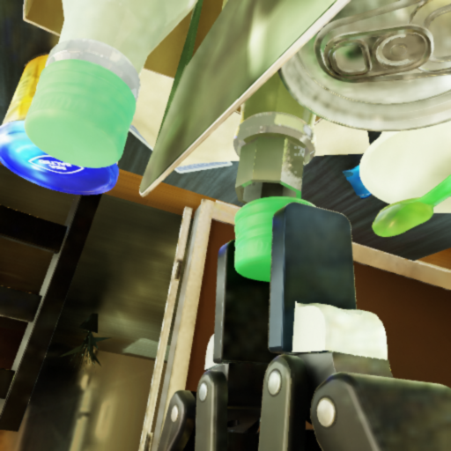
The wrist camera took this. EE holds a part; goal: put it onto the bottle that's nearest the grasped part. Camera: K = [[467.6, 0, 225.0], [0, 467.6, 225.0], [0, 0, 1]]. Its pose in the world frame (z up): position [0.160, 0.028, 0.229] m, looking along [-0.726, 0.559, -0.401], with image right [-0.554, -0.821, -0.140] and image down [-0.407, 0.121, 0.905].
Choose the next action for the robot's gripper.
Swing the part's back end 6 degrees left and 3 degrees towards the camera, pivoting on its leading end. Move the part 3.4 mm left and 2.4 mm towards the camera. Then push it straight on.
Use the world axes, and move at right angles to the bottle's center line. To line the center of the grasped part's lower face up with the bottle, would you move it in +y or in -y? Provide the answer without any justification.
+y
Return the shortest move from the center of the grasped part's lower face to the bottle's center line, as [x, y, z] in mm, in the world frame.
[3.8, 1.6, 0.0]
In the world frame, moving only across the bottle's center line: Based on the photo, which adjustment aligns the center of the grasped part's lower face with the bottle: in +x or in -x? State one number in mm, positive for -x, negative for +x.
-3.8
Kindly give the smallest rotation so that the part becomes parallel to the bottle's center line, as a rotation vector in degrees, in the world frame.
[-4, 6, 0]
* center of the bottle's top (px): [268, 196]
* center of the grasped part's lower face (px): [278, 212]
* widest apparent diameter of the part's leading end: 86 px
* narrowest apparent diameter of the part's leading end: 34 px
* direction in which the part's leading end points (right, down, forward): [0.03, -0.93, 0.37]
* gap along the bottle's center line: 3.8 mm
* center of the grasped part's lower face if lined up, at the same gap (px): [267, 207]
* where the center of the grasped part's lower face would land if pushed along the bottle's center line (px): [279, 201]
